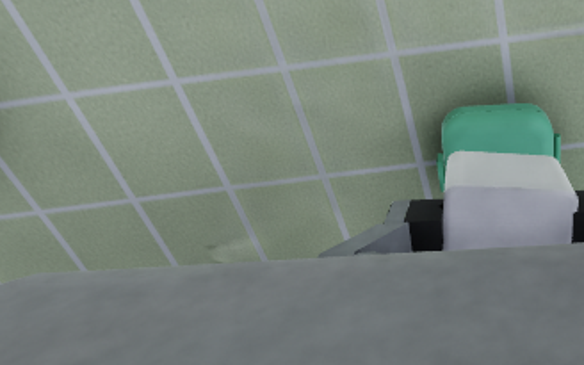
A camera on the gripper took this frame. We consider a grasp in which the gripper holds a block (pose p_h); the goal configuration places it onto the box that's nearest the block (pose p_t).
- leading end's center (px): (500, 200)
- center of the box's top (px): (501, 182)
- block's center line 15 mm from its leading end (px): (501, 224)
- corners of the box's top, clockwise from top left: (446, 131), (549, 124), (549, 226), (459, 233)
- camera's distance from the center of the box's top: 21.0 cm
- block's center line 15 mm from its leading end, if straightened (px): (503, 232)
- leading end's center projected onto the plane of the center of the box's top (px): (497, 145)
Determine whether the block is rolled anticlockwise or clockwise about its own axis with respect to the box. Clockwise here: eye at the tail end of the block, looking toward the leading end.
clockwise
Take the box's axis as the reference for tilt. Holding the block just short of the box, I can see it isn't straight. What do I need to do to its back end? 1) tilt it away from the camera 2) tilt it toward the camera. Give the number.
1
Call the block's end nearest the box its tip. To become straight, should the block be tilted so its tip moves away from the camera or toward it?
It should be tilted so its tip moves toward the camera.
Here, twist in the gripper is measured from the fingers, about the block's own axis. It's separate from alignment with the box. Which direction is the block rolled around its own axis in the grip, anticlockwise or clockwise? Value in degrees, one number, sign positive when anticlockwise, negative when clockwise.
-7
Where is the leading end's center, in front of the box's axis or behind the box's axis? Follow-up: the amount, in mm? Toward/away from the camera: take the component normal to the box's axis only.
16.0 mm in front
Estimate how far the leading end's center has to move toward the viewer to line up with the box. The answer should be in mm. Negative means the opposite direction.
-16.0
